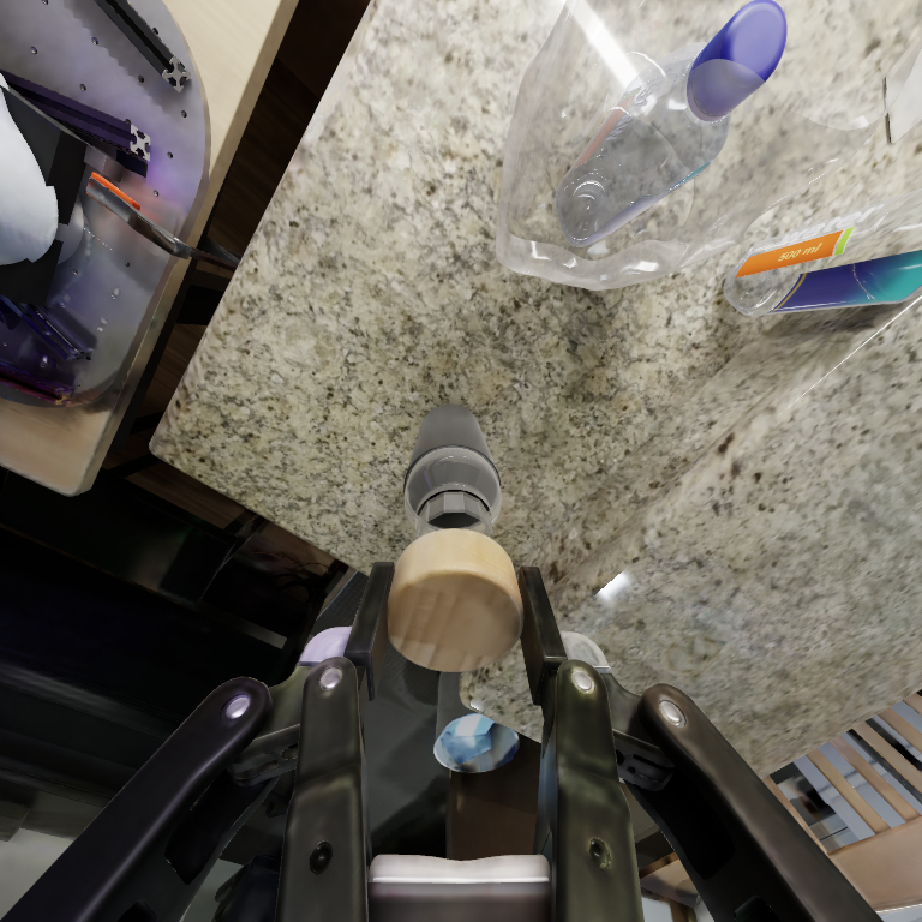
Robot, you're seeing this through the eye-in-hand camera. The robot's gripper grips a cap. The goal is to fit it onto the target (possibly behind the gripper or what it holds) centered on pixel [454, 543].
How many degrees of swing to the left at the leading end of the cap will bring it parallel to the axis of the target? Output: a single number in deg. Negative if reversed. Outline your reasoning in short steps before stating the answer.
Leading end at (454, 578)
20 mm back along its center line: (454, 618)
If it were straight, that would be at (455, 618)
The difference has a component of 1.4 px to the left
At about 2.83 px/mm, that's 1.4 / 2.83 = 0.5 mm
Its back end leans asin(0.5 / 20) = 1° that way, so its leading end points to the right
Answer: 1
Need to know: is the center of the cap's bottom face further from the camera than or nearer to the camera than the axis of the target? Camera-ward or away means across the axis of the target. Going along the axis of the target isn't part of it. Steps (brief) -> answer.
Leading end at (454, 578), target at (454, 543)
Gap along the axis ≈ 38.5 mm
Pushed straight on, it lands at (452, 527)
Its miss has a component of 16.5 px nearer to the camera
Scale that way ≈ 1.59 px/mm
Offset = 16.5 / 1.59 = 10.4 mm
Answer: nearer
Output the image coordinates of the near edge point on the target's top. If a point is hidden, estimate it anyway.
(453, 508)
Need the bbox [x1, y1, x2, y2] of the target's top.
[415, 509, 494, 575]
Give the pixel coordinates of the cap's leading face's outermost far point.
(456, 622)
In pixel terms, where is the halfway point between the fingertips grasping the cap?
(455, 577)
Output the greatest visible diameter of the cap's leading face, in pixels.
119 px
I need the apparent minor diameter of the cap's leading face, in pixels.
95 px
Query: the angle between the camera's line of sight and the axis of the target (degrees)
35°
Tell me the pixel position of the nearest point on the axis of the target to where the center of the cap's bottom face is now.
(457, 597)
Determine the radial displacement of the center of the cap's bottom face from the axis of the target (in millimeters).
10.4 mm
